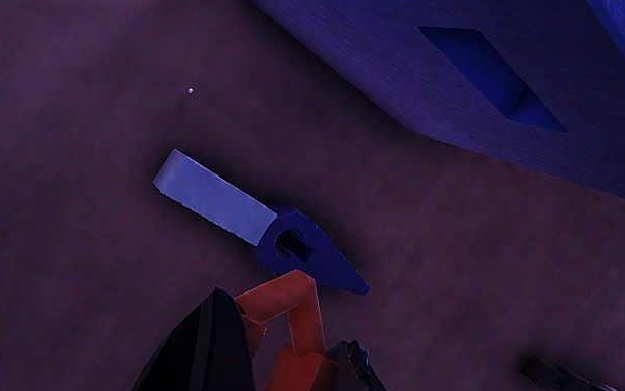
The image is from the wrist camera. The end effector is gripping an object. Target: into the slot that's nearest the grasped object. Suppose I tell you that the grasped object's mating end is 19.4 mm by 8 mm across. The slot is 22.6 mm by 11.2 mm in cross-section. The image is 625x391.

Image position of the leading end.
[304, 273]
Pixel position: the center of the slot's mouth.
[494, 81]
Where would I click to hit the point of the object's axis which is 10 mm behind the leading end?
[273, 342]
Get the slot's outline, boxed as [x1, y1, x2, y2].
[415, 25, 569, 133]
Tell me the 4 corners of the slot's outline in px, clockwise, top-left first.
[415, 25], [477, 29], [569, 133], [507, 119]
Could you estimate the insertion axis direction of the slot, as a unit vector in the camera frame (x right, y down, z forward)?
[0.52, -0.85, -0.07]
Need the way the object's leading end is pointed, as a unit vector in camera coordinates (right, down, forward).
[0.39, -0.89, 0.24]
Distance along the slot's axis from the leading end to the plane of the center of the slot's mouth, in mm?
34.4 mm
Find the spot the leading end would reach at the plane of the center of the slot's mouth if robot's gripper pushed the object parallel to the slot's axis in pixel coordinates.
[441, 48]
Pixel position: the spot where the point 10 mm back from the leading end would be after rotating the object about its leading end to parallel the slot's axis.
[266, 336]
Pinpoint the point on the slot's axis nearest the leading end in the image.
[356, 305]
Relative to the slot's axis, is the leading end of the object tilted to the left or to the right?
Left
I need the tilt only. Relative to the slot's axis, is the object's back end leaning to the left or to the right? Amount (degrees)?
Right, 8.2°
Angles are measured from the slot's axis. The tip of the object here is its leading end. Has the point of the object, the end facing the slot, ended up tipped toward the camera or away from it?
Away from it
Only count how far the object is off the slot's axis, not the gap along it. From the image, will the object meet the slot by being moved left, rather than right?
No
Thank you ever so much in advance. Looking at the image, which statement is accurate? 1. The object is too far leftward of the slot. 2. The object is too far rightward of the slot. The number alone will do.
1
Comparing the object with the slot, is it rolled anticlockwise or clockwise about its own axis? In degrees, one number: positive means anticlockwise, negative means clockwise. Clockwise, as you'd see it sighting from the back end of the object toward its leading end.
-6.2
